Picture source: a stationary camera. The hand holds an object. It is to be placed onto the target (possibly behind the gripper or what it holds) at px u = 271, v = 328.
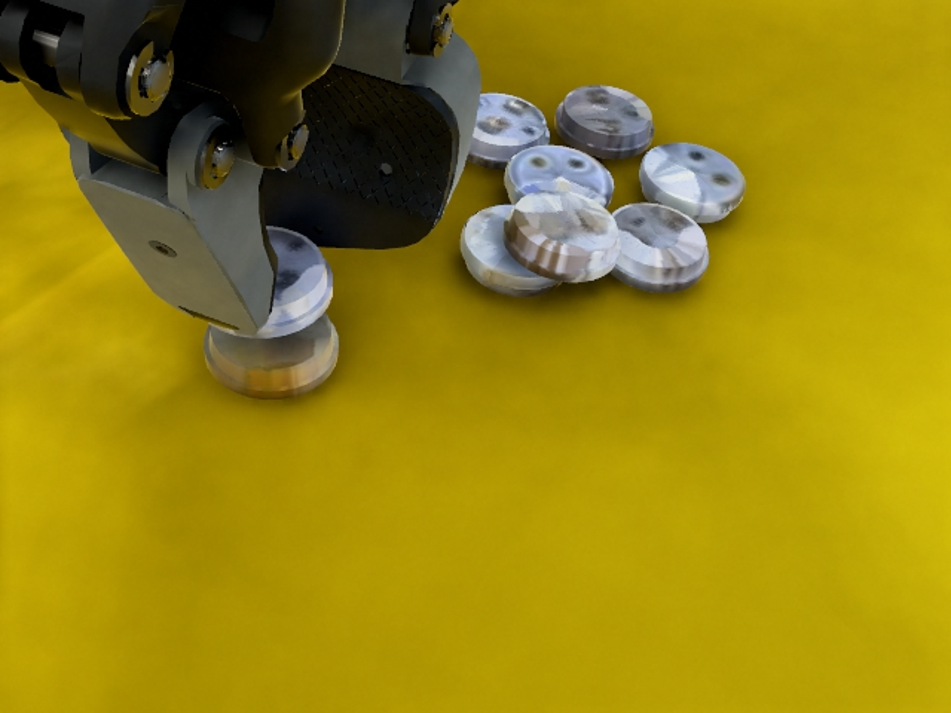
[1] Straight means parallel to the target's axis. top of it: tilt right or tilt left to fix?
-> right
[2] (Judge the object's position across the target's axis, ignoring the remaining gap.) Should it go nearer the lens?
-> Yes
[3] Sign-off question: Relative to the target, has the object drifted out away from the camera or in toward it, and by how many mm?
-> Out away from the camera, 1 mm
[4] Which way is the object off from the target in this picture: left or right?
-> left
